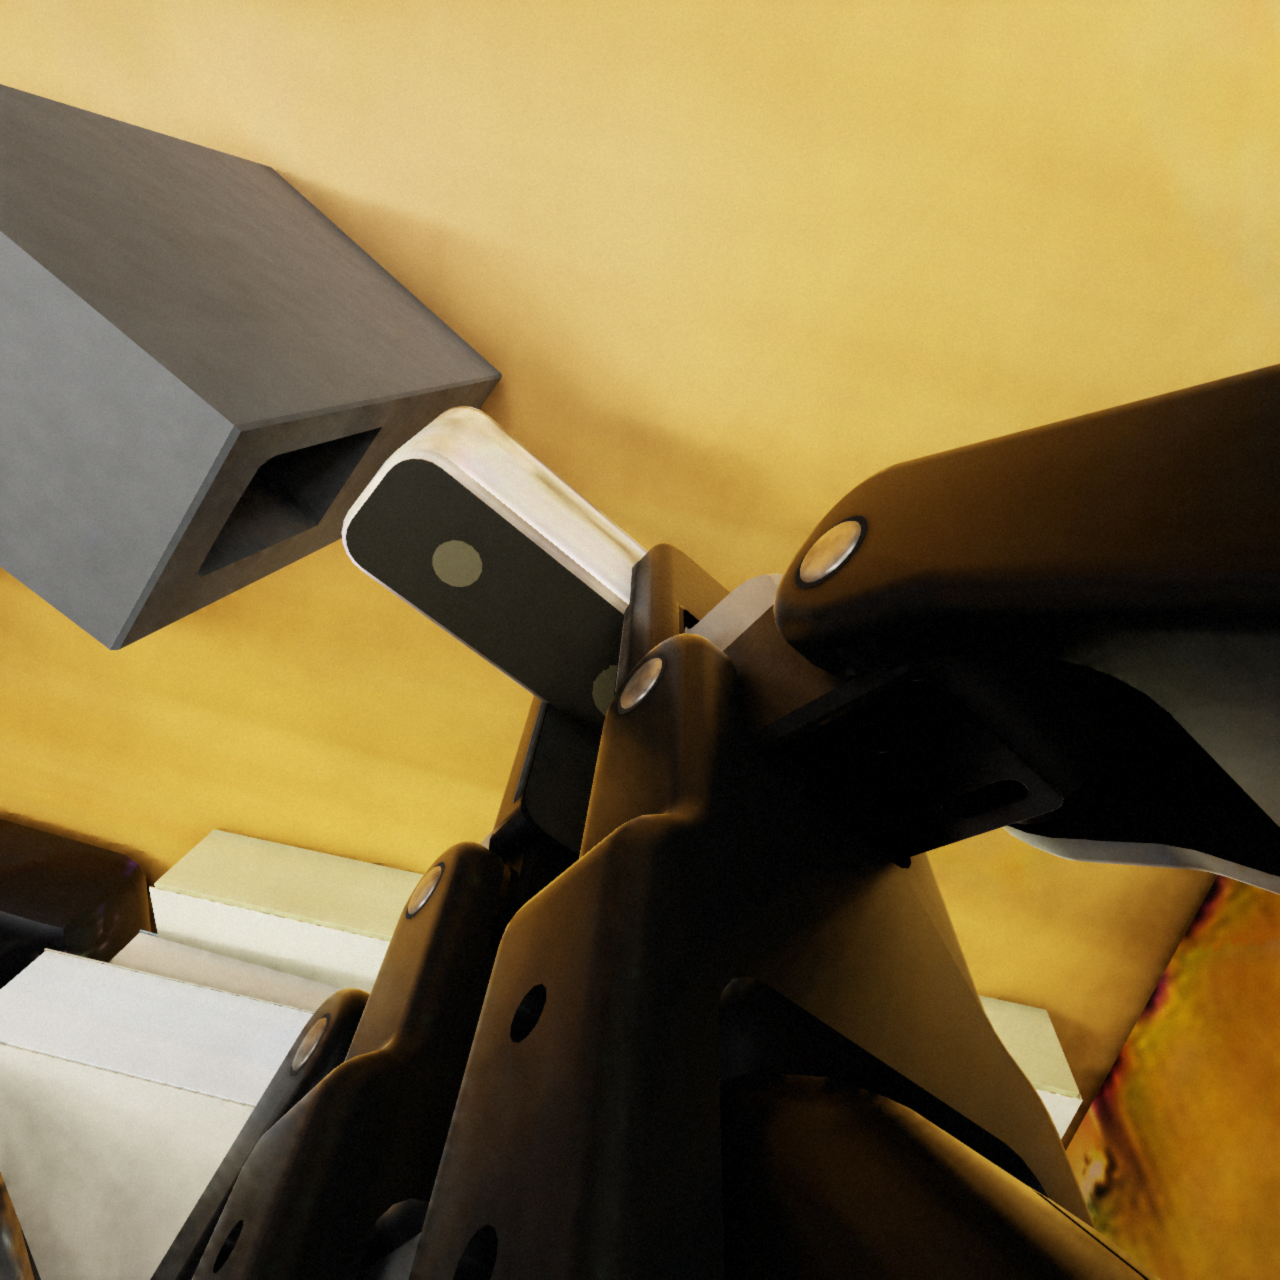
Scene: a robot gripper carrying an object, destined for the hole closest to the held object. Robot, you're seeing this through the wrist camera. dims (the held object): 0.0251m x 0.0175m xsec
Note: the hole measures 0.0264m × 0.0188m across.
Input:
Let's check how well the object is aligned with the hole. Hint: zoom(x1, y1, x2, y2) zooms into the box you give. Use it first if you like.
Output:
zoom(30, 80, 690, 740)
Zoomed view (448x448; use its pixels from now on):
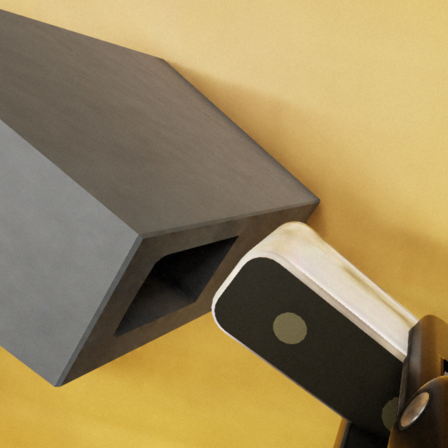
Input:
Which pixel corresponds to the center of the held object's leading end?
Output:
(247, 259)
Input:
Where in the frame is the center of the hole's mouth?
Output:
(179, 283)
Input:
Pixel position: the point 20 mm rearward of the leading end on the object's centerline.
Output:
(335, 328)
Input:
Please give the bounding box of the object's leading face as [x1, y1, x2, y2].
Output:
[200, 216, 286, 311]
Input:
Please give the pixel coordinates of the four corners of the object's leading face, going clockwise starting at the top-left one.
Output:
(250, 243), (286, 216), (245, 270), (200, 311)
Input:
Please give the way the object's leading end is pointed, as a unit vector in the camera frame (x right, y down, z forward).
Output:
[-0.74, -0.59, -0.31]
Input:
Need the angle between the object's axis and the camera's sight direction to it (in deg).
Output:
86°
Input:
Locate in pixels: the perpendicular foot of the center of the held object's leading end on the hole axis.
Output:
(211, 310)
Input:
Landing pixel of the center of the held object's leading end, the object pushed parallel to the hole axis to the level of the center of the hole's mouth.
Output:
(214, 230)
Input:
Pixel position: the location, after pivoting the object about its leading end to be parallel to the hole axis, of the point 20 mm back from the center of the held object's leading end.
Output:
(333, 332)
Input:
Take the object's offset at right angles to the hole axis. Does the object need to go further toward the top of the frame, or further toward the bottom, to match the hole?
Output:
Further toward the bottom
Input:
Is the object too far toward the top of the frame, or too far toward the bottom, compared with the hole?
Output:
Too far toward the top
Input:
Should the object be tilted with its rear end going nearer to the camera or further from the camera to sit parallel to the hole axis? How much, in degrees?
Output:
Nearer, 10°
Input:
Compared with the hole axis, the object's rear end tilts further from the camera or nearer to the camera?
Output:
Further
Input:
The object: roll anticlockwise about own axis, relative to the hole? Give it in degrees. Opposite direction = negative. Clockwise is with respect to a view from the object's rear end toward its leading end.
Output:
-3
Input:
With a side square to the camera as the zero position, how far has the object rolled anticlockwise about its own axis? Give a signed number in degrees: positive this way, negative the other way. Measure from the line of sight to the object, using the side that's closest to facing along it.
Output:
+22
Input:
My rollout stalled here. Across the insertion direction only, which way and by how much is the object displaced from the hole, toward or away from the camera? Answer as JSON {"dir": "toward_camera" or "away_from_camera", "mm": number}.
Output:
{"dir": "toward_camera", "mm": 5.6}
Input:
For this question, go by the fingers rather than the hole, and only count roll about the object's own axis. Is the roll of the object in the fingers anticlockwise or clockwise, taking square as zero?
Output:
Clockwise
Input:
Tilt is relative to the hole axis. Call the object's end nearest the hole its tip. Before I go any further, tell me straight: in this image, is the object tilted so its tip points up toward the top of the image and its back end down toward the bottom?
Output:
No
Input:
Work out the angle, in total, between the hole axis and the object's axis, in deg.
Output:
10°
